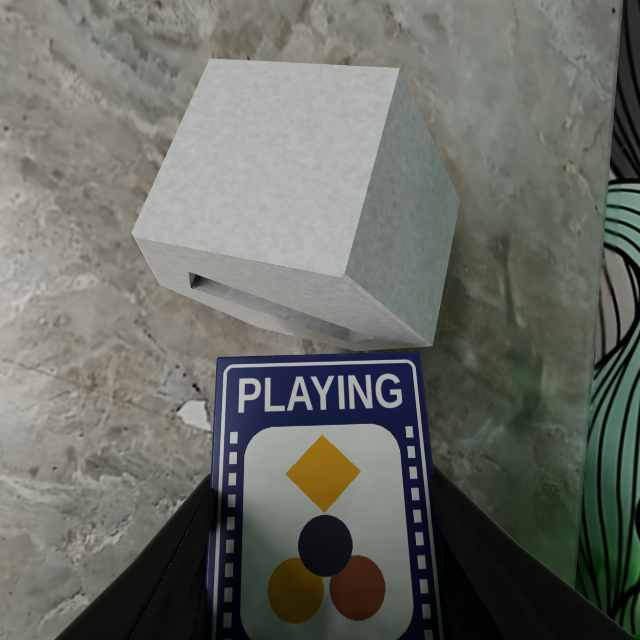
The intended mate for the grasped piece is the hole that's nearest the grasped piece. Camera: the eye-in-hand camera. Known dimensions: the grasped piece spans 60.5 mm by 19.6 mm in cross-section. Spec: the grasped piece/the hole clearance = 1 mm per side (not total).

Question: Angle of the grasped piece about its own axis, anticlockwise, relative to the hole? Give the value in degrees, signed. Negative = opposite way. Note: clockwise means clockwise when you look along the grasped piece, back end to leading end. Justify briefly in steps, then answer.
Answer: Across its leading end, its midline runs from [225, 360] to [411, 355]
Matched to the hole, that would run from [221, 355] to [397, 359]
So it's rolled about 21° anticlockwise
So: 21
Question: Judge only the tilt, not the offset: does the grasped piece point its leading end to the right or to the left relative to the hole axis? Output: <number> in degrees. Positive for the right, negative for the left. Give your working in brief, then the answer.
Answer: Leading end at [319, 357]
50 mm back along its center line: [324, 533]
If it were straight, that would be at [273, 525]
The difference has a component of 49.7 px to the right
At about 3.47 px/mm, that's 49.7 / 3.47 = 14.3 mm
Its back end leans asin(14.3 / 50) = 17° that way, so its leading end points to the left
So: -17
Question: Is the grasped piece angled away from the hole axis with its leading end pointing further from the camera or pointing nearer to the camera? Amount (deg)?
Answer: 3° further
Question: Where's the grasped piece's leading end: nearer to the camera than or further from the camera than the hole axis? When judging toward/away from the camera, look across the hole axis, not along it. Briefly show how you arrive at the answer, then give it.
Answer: Leading end at [319, 357], hole at [282, 313]
Gap along the axis ≈ 11.9 mm
Pushed straight in, it lands at [328, 323]
Its miss has a component of 3.0 px nearer to the camera
Scale that way ≈ 0.64 px/mm
Offset = 3.0 / 0.64 = 4.7 mm
So: nearer
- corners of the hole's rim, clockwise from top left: [188, 271], [374, 338], [347, 341], [190, 288]
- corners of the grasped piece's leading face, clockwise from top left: [215, 356], [421, 350], [403, 358], [233, 363]
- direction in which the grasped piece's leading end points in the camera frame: [-0.03, -0.97, 0.25]
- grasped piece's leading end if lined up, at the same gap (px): [271, 346]
